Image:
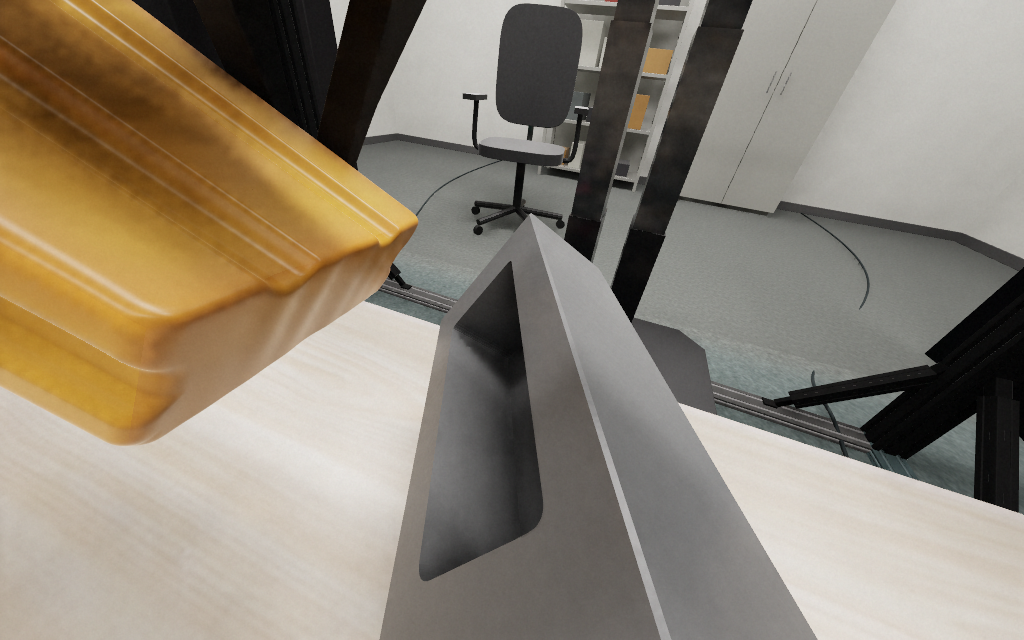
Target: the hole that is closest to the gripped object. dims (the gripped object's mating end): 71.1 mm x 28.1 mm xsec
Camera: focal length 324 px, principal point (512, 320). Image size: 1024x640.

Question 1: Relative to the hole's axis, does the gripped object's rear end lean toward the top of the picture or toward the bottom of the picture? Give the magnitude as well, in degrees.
8 deg up
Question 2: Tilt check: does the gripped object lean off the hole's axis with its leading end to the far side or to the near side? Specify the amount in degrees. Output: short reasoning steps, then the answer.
If it were straight, the gripped object would be seen about 92° from end-on
It's seen about 106° from end-on
Its rear end leans 106 - 92 = 14° to the far side, so its leading end points to the near side
So: 14 deg to the near side
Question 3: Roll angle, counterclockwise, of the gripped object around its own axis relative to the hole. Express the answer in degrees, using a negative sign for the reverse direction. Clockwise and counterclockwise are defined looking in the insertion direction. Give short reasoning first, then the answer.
Across its leading end, its midline runs from (311, 343) to (357, 249)
Matched to the hole, that would run from (312, 342) to (356, 250)
So it's rolled about 1° counterclockwise
So: 1
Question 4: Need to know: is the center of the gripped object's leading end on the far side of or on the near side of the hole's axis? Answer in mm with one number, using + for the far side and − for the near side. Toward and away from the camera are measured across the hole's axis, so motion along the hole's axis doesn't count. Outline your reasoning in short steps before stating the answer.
Leading end at (332, 300), hole at (477, 377)
Gap along the axis ≈ 36.3 mm
Pushed straight in, it lands at (473, 371)
Its miss has a component of 6.4 px to the far side
Scale that way ≈ 1.57 px/mm
Offset = 6.4 / 1.57 = 4.1 mm
So: 4.1
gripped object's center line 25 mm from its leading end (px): (222, 226)
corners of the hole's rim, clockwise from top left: (511, 259), (546, 522), (414, 595), (452, 326)
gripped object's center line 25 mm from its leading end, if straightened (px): (194, 230)
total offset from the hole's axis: 4.2 mm
